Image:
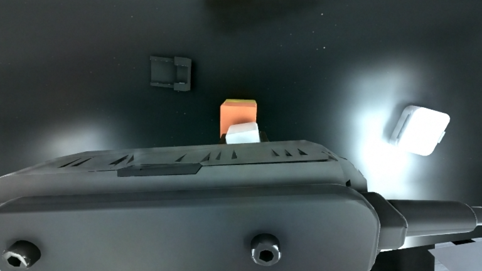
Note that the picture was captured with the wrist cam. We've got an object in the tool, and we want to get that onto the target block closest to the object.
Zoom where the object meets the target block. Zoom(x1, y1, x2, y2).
zoom(200, 90, 300, 190)
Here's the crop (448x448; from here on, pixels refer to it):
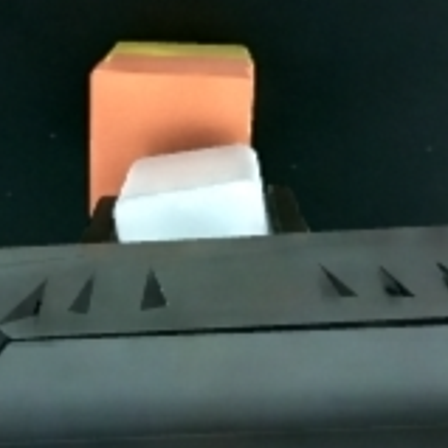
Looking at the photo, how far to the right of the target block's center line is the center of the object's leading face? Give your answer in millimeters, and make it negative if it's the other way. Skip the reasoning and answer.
7.8
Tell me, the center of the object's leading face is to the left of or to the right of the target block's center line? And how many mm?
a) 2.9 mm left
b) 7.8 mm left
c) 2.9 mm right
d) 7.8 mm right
d
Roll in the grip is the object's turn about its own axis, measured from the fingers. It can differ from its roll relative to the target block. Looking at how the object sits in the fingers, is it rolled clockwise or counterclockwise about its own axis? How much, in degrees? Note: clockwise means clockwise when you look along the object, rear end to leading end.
5.1° counterclockwise
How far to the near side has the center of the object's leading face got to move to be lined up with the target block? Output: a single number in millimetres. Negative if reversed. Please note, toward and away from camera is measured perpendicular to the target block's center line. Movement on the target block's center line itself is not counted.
13.6
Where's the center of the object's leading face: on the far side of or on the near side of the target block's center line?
far side
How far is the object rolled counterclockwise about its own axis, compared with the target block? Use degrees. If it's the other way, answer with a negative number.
11.2
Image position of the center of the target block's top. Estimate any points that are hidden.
(169, 156)
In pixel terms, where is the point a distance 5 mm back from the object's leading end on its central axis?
(202, 231)
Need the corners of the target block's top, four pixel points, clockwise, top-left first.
(89, 69), (253, 75), (244, 238), (88, 232)
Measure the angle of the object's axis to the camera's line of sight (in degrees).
17.2
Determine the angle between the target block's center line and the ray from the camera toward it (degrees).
13.1
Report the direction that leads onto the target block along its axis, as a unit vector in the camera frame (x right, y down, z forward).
[0.02, -0.28, 0.96]
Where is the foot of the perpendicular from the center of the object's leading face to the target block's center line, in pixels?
(168, 159)
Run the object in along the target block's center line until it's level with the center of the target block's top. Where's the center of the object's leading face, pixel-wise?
(202, 220)
